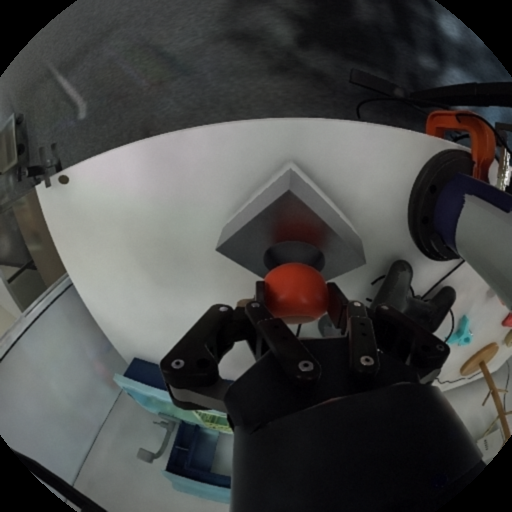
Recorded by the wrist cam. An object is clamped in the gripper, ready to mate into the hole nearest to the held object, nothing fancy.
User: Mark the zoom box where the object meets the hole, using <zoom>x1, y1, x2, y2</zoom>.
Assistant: <zoom>230, 220, 360, 350</zoom>
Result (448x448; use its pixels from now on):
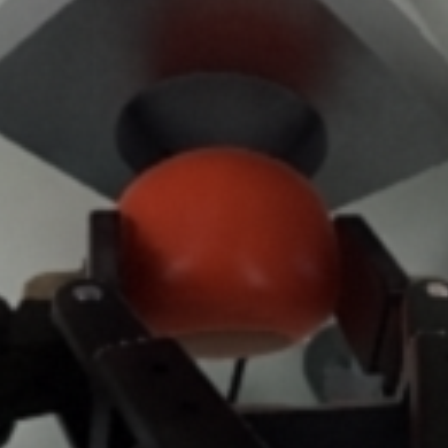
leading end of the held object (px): (216,175)
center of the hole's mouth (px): (221,145)
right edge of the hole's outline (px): (327,152)
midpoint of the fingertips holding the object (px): (223,246)
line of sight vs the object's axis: 64°
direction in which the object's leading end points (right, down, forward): [0.03, -0.86, 0.50]
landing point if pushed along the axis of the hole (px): (218,145)
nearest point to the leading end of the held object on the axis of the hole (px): (219,175)

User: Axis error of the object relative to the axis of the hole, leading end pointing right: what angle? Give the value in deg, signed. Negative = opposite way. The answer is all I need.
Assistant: -6

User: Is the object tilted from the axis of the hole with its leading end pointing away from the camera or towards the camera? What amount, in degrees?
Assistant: towards, 9°

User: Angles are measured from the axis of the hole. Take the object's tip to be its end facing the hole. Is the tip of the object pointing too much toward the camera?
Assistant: Yes
